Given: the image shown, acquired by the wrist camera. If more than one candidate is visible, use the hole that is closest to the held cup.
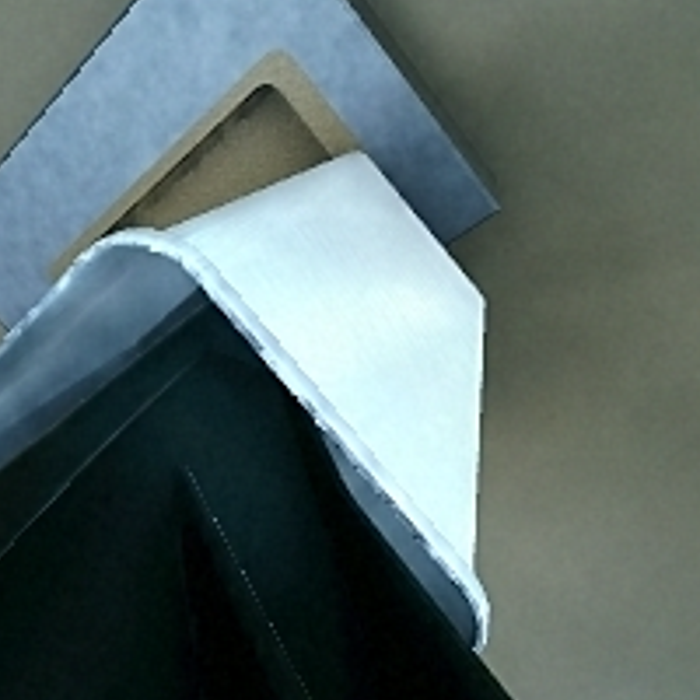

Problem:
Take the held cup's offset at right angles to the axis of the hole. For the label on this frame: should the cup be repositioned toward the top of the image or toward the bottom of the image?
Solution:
Top

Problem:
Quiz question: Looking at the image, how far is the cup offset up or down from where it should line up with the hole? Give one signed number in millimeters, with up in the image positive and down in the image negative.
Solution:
-6.7 mm

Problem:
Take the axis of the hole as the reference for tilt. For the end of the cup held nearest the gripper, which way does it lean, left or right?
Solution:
left

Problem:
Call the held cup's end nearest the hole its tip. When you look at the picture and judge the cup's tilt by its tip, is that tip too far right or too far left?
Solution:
The tip is too far right.

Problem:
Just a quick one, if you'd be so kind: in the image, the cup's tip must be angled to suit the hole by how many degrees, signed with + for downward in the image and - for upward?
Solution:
-4°

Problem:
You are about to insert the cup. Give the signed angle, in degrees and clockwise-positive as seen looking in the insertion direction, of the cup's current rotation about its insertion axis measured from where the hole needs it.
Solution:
-3°

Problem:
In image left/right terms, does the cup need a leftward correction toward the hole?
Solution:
Yes

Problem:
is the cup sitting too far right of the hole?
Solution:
yes
